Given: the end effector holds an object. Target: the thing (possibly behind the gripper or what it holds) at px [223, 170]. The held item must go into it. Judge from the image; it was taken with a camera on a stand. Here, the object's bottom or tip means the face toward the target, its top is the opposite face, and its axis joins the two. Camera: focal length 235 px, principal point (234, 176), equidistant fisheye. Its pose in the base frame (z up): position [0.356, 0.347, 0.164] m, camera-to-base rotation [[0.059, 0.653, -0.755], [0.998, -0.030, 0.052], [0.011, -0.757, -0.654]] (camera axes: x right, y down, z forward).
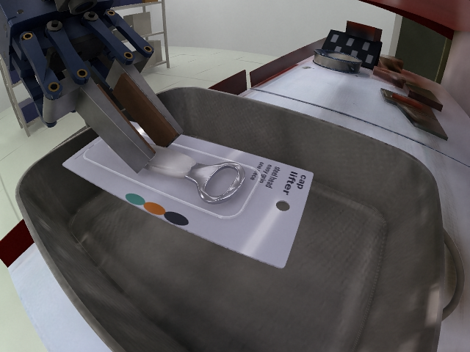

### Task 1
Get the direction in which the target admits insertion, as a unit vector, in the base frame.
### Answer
[0.00, 0.00, -1.00]
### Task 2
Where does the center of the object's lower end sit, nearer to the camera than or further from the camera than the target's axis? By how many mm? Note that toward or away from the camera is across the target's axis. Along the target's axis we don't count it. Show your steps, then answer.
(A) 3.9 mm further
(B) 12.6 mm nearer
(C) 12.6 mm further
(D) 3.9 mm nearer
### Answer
Bottom at (172, 168), target at (223, 170)
Gap along the axis ≈ 9.3 mm
Pushed straight in, it lands at (174, 179)
Its miss has a component of 3.9 px nearer to the camera
Scale that way ≈ 1.0 px/mm
Offset = 3.9 / 1.0 = 3.9 mm
So: D
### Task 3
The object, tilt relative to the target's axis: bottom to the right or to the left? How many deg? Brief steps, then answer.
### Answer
Bottom at (172, 168)
10 mm back along its center line: (170, 155)
If it were straight, that would be at (169, 155)
The difference has a component of 0.4 px to the right
At about 1.68 px/mm, that's 0.4 / 1.68 = 0.2 mm
Its top leans asin(0.2 / 10) = 1° that way, so its bottom points to the left
So: 1 degree left
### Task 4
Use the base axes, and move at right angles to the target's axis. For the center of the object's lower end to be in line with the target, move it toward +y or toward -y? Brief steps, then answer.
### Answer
Move to the right ≈ 32.0 mm, along [-0.13, 0.99, 0.00]
Move further from the camera ≈ 3.9 mm, along [-0.99, -0.13, 0.00]
y: 32.0 × 0.99 + 3.9 × -0.13 = 31.2 mm
So: +y
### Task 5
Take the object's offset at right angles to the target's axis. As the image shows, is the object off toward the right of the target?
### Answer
No
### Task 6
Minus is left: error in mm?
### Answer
-32.0 mm
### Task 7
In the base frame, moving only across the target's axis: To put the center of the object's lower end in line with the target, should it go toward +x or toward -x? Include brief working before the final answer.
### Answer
Move to the right ≈ 32.0 mm, along [-0.13, 0.99, 0.00]
Move further from the camera ≈ 3.9 mm, along [-0.99, -0.13, 0.00]
x: 32.0 × -0.13 + 3.9 × -0.99 = -8.0 mm
So: -x
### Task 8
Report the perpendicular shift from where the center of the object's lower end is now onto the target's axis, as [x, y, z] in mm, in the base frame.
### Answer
[-8.1, 31.2, 0.0]
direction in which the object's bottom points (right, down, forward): [-0.04, 0.75, 0.66]
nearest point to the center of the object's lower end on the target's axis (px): (222, 158)
